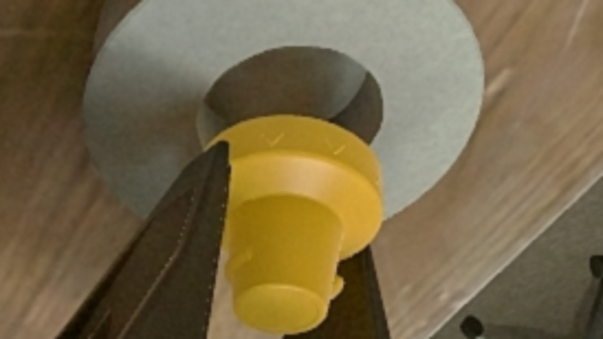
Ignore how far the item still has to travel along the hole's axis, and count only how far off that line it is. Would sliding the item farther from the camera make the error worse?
Yes
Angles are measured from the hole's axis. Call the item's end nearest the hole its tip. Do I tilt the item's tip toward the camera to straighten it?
No.
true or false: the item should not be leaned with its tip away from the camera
false
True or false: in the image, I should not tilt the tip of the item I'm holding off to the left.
False
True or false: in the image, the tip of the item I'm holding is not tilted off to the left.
True
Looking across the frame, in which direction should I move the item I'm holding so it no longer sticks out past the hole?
To the right.
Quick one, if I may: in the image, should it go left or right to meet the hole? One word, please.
right
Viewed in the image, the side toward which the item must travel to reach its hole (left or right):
Right
